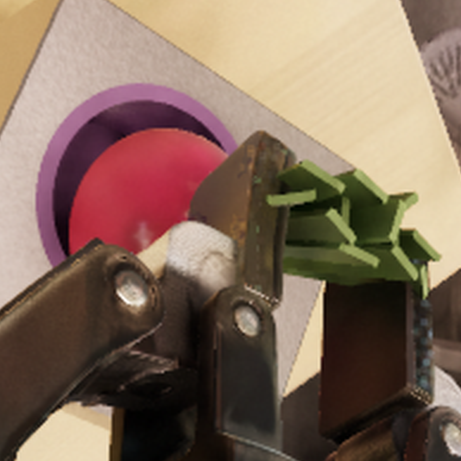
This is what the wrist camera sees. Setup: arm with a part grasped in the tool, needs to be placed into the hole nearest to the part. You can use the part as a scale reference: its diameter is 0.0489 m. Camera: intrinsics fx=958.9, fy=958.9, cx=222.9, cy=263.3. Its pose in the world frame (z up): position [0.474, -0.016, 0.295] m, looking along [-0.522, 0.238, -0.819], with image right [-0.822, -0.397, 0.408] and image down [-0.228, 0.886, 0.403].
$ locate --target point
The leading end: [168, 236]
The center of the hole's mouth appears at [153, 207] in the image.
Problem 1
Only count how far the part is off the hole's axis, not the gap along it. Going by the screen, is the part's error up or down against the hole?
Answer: The error is down on the screen.
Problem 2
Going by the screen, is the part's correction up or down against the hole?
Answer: The correction is up on the screen.
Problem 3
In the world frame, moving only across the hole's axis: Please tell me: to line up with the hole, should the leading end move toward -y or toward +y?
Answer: -y
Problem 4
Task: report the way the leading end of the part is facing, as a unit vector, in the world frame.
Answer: [-0.03, 0.42, -0.91]
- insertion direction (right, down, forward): [-0.54, 0.03, 0.84]
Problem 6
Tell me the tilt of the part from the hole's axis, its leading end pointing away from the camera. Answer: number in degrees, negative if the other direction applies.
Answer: 2
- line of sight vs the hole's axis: 29°
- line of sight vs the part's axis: 27°
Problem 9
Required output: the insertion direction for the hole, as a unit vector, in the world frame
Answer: [0.00, 0.44, -0.90]
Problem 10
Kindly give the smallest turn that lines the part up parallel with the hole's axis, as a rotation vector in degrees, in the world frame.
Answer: [1, -2, -1]
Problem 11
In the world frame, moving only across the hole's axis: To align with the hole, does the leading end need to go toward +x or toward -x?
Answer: +x
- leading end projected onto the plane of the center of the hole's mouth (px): [157, 237]
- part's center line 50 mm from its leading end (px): [294, 226]
